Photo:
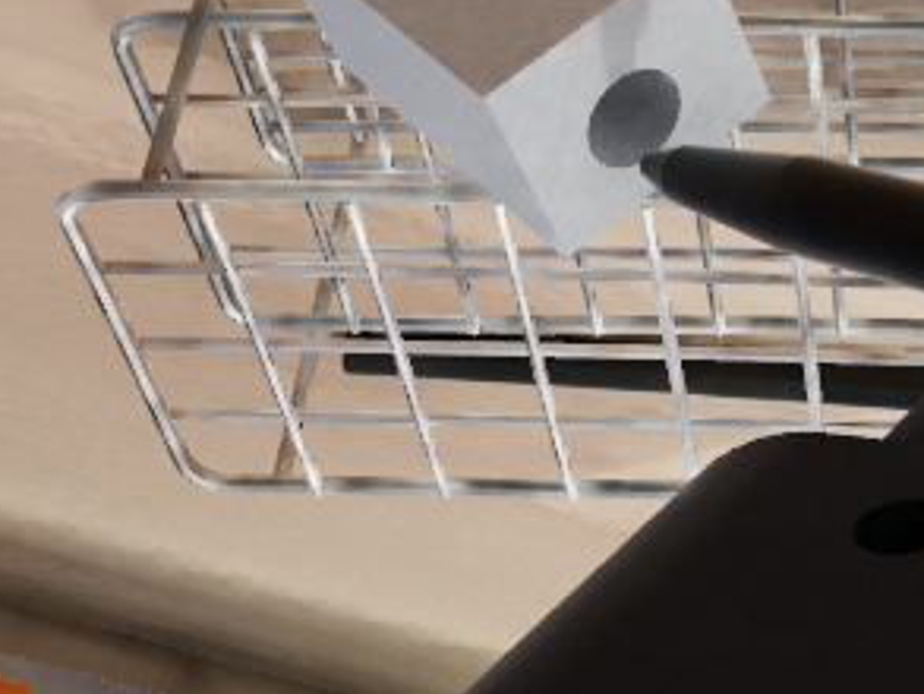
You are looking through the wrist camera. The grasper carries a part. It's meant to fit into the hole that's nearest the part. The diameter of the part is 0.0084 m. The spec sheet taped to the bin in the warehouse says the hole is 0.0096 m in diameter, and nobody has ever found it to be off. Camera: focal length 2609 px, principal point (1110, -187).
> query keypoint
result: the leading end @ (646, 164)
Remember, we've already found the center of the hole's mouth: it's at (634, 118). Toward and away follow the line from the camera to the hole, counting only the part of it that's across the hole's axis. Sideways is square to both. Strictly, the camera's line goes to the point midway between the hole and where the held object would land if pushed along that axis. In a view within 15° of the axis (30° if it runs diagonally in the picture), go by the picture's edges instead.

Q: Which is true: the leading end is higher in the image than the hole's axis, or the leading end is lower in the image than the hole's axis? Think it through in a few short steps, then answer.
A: Leading end at (646, 164), hole at (634, 118)
Gap along the axis ≈ 4.1 mm
Pushed straight in, it lands at (620, 144)
Its miss has a component of 28.5 px down in the image
Scale that way ≈ 11.57 px/mm
Offset = 28.5 / 11.57 = 2.5 mm
So: Lower

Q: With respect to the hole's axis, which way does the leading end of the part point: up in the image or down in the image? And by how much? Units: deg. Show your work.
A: Leading end at (646, 164)
20 mm back along its center line: (803, 207)
If it were straight, that would be at (777, 268)
The difference has a component of 63.9 px up in the image
At about 12.41 px/mm, that's 63.9 / 12.41 = 5.1 mm
Its tail end leans asin(5.1 / 20) = 15° that way, so its leading end points down in the image
So: Down, 15°
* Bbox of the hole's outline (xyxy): [587, 68, 680, 168]
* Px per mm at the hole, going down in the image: 11.6
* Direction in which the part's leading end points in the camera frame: [-0.76, -0.09, 0.64]
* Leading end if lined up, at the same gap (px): (660, 138)
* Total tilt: 15°
